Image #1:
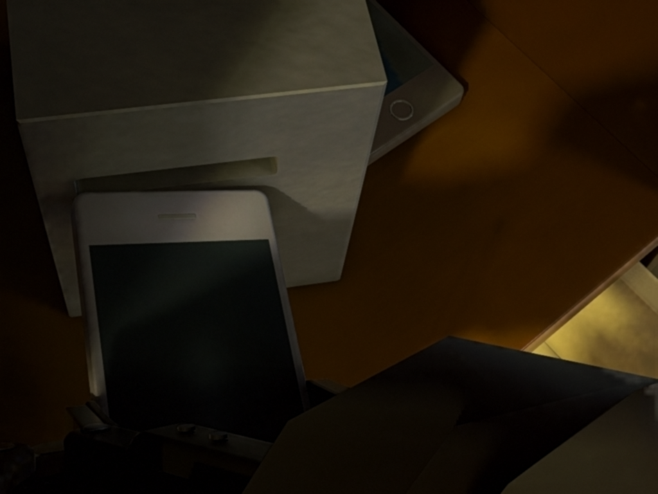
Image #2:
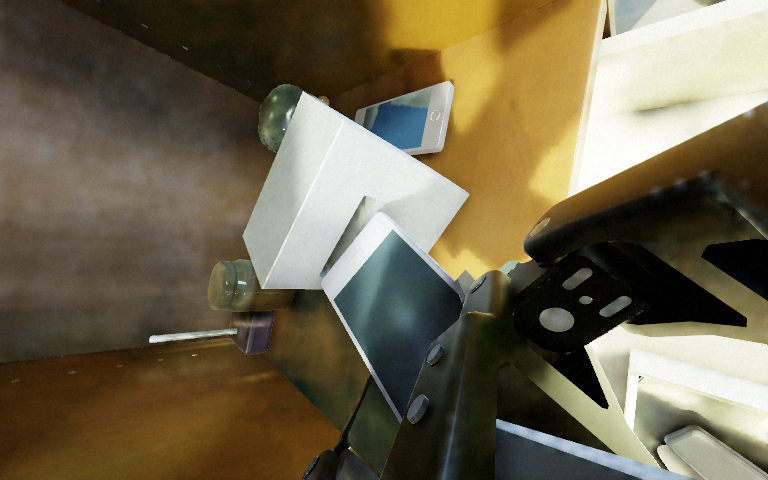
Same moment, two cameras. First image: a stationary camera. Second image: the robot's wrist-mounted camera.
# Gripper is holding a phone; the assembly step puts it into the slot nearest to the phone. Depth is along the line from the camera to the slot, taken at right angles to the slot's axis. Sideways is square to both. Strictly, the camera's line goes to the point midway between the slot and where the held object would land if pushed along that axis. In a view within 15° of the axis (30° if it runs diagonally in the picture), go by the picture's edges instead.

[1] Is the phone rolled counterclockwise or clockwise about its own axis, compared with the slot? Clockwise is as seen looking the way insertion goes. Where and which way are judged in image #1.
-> clockwise
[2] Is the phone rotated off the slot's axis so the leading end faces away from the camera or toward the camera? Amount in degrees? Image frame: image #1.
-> 0 degrees
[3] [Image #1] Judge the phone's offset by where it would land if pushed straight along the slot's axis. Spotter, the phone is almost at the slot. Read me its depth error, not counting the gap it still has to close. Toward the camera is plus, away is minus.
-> -3.6 mm
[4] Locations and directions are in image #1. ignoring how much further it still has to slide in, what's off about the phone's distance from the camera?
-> it's too far
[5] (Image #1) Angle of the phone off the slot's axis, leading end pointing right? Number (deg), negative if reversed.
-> -1
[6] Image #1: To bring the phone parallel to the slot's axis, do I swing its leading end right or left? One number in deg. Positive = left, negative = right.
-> -1
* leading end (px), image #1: (170, 196)
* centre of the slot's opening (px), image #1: (178, 176)
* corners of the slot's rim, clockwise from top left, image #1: (73, 179), (278, 155), (276, 174), (77, 197)
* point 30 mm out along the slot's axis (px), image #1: (194, 277)
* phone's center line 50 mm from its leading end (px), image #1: (199, 369)
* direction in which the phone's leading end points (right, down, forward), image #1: [-0.21, -0.87, 0.45]
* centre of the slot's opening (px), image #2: (346, 239)
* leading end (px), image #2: (352, 247)
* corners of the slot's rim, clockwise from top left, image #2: (364, 194), (377, 199), (331, 277), (318, 276)
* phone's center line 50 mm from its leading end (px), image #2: (406, 316)
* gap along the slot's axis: 3.5 mm
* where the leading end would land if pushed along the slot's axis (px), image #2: (349, 244)
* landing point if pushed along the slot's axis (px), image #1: (169, 185)
